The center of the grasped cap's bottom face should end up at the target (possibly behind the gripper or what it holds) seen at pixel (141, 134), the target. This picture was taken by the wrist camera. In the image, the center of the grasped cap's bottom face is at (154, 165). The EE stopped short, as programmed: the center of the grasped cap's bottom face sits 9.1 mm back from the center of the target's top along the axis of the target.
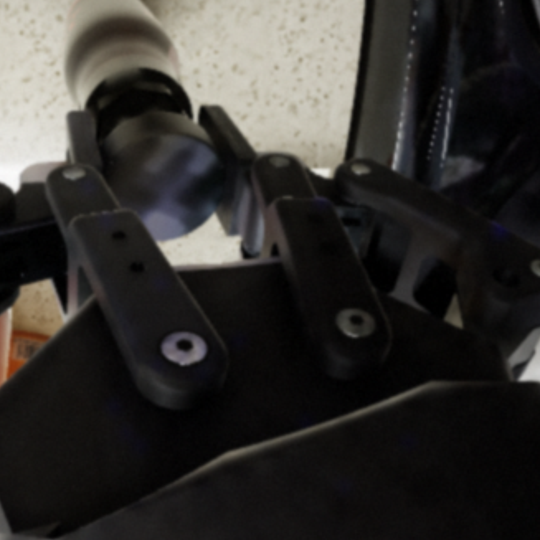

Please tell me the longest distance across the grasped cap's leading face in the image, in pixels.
123

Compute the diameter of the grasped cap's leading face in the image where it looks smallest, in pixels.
102

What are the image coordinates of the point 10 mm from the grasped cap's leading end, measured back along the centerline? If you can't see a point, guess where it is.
(161, 186)

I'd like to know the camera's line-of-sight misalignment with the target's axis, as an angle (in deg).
22

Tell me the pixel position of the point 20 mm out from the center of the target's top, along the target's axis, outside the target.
(150, 163)

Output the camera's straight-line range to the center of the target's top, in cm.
16.3 cm

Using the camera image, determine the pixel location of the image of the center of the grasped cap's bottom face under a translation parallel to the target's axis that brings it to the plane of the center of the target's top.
(150, 152)

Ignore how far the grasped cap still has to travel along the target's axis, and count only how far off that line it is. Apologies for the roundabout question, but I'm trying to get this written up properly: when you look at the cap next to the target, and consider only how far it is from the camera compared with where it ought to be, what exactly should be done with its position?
Move it closer to the camera

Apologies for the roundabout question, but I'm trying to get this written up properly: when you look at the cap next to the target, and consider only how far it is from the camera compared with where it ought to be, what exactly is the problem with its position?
It's too far from the camera

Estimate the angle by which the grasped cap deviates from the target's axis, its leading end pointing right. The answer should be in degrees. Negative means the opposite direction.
-1

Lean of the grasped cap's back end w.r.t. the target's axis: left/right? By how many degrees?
1 degree right

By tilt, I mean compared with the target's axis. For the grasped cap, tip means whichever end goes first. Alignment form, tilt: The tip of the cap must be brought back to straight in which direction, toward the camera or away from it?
The tip must be brought back 9° away from the camera.

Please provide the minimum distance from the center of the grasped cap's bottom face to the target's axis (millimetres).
6.1
